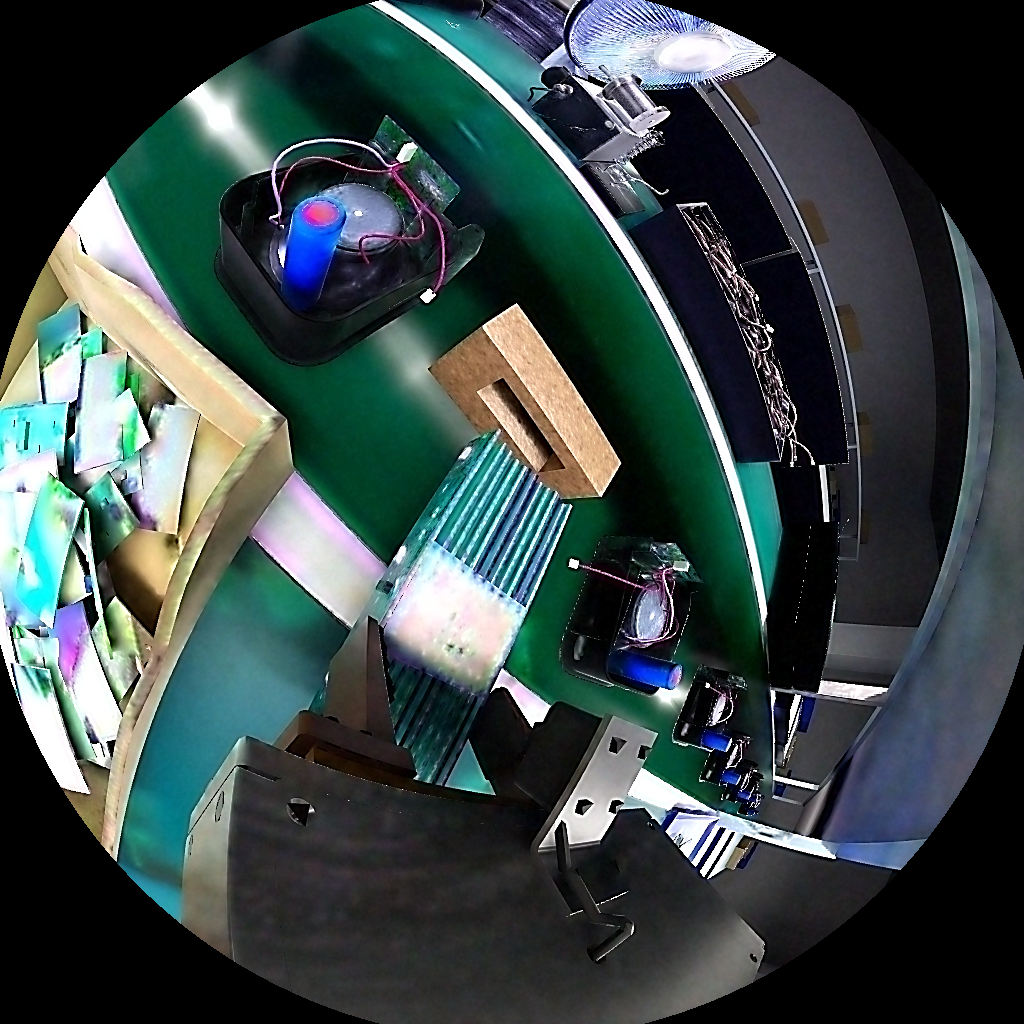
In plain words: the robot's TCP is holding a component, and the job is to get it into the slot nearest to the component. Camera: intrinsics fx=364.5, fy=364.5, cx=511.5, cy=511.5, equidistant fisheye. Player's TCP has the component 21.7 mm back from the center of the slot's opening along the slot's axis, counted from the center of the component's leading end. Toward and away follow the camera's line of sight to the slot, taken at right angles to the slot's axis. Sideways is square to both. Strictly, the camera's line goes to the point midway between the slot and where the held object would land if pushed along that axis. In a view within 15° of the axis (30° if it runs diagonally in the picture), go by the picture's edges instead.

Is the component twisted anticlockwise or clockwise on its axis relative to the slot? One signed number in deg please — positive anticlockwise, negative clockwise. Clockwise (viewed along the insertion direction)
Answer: +1

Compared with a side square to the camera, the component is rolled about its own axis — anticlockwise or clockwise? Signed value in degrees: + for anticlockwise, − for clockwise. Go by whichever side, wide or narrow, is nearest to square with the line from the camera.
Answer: -31

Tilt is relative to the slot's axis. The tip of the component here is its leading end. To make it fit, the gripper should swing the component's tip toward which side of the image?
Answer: Right

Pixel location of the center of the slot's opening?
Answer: [522, 429]

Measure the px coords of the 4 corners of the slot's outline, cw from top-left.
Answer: [476, 391], [502, 377], [567, 468], [537, 472]

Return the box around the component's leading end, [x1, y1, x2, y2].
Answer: [470, 426, 573, 510]

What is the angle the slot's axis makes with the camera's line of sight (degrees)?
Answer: 53 deg

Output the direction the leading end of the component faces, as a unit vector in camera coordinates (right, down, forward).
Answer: [0.41, -0.79, 0.45]

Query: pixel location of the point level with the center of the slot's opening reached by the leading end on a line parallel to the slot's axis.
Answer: [544, 447]

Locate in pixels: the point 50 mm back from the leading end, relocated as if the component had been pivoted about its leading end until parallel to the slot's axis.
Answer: [466, 544]
